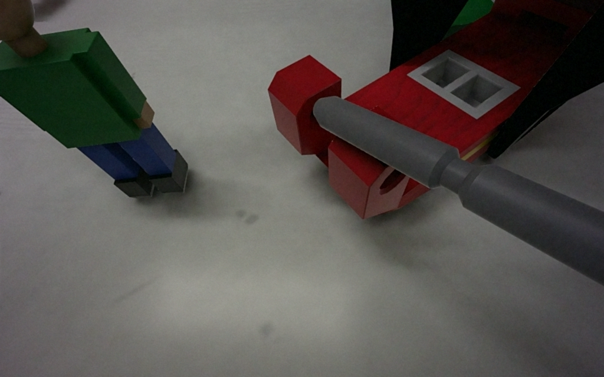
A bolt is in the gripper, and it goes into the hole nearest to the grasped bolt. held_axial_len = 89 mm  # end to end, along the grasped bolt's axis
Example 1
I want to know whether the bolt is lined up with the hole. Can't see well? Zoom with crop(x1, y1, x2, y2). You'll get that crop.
crop(190, 0, 380, 190)
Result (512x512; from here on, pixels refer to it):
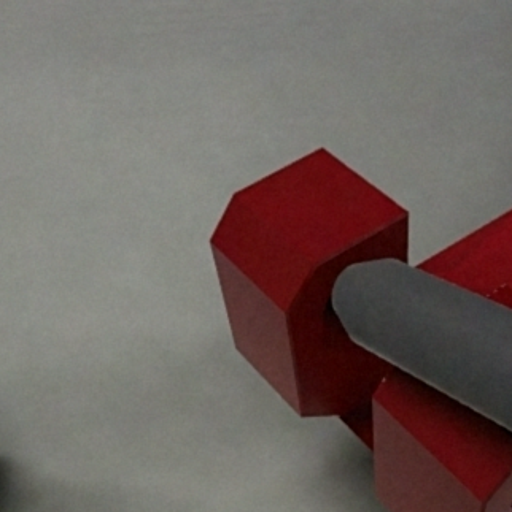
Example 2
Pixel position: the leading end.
(351, 289)
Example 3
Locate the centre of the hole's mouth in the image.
(357, 308)
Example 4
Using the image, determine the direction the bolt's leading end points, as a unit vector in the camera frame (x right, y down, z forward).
[-0.58, -0.49, 0.65]
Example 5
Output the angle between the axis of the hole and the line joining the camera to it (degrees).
55°
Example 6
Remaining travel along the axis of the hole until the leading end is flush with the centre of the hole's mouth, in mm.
6 mm
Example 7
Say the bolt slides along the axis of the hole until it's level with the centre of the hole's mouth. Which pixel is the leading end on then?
(314, 257)
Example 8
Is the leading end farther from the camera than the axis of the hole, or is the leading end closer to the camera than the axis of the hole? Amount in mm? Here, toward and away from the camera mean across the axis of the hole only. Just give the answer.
Closer, 11 mm
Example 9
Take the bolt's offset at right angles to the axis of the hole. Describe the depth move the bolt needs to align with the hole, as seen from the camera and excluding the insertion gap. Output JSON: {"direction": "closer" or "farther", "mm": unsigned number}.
{"direction": "farther", "mm": 11}
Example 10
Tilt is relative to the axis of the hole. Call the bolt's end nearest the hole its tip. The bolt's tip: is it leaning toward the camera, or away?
away
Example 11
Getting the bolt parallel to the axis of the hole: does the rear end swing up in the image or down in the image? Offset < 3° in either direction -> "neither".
Down
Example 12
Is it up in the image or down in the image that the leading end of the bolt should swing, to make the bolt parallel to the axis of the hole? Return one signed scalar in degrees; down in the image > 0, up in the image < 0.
-10
